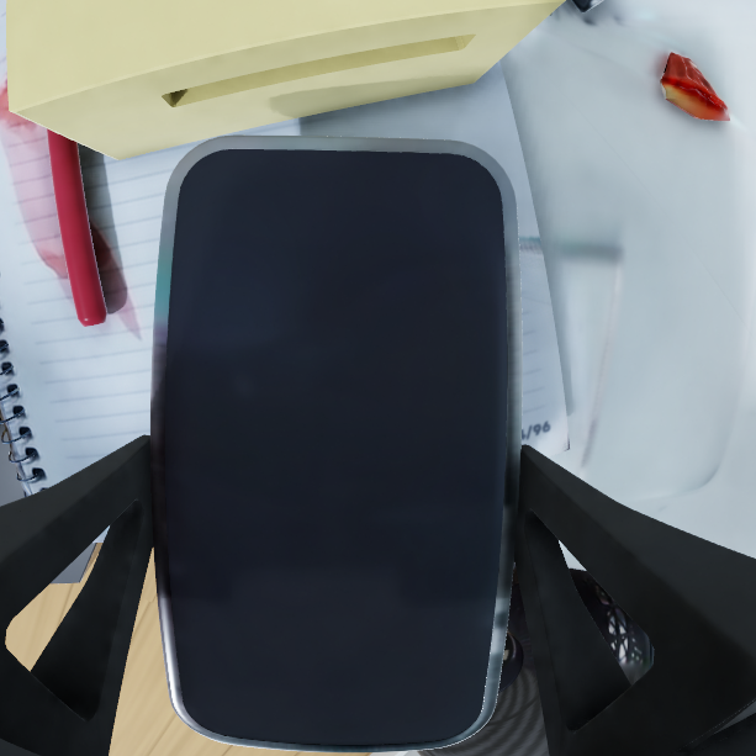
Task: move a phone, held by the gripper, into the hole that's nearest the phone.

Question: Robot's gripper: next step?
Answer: Tilt the phone's back end 13.6 deg right and 13.1 deg farther from the camera, pivoting on its leading end. Roll it 3.4 deg clockwise, as seen from its back end. Move the phone 4.6 mm farther from the camera. Then slide it straight in.
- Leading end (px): (341, 143)
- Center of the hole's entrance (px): (322, 66)
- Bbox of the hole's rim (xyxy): [160, 33, 477, 108]
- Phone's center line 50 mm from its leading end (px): (336, 370)
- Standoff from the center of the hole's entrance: 20.4 mm
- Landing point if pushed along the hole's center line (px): (321, 60)
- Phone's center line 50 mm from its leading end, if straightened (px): (391, 356)
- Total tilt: 18.8 deg
